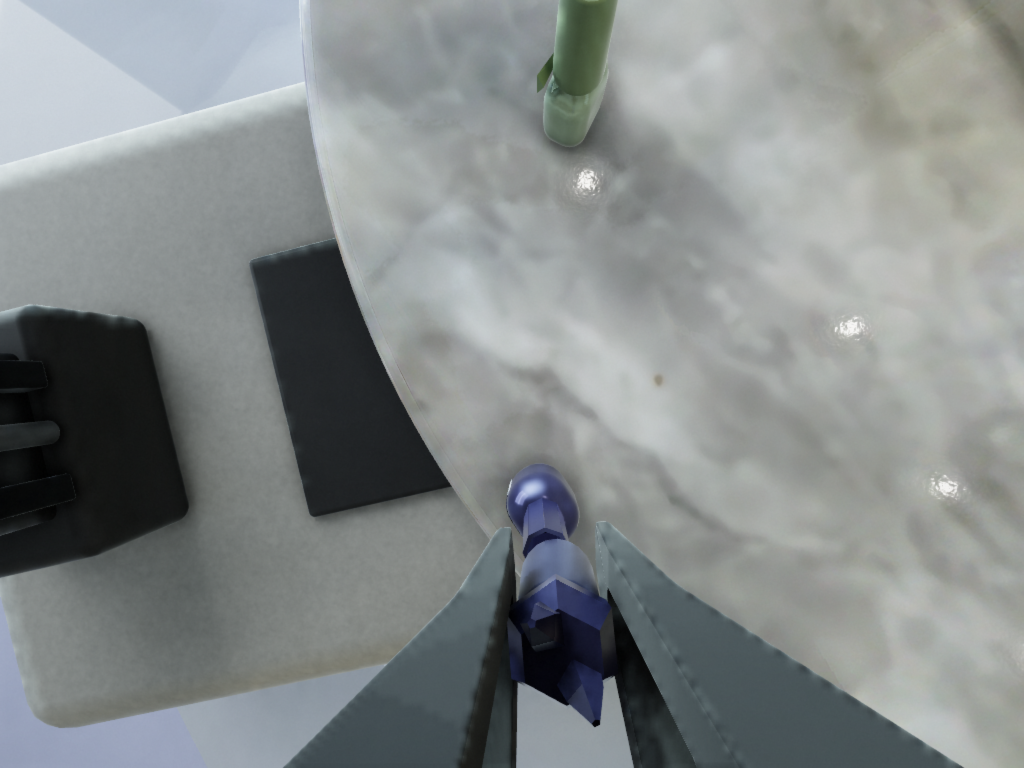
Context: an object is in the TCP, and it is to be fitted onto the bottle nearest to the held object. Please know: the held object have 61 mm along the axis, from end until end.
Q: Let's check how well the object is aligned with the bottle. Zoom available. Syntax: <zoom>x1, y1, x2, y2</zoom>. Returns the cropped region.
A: <zoom>440, 470, 690, 720</zoom>
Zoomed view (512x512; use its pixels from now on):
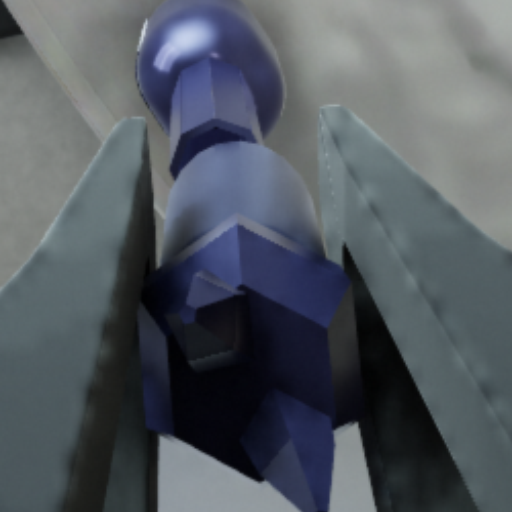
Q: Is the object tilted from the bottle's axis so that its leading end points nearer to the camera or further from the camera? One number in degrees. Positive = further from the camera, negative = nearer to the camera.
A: 9
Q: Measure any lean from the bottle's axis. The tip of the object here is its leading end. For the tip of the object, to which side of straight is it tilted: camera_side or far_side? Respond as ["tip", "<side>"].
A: ["tip", "far_side"]
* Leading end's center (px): (239, 215)
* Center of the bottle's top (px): (218, 166)
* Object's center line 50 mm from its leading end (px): (249, 358)
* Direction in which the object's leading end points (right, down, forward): [0.08, 0.14, 0.99]
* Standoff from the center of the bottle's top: 20.8 mm
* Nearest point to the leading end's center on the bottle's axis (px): (221, 221)
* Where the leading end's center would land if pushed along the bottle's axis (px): (233, 161)
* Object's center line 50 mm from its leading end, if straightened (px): (264, 451)
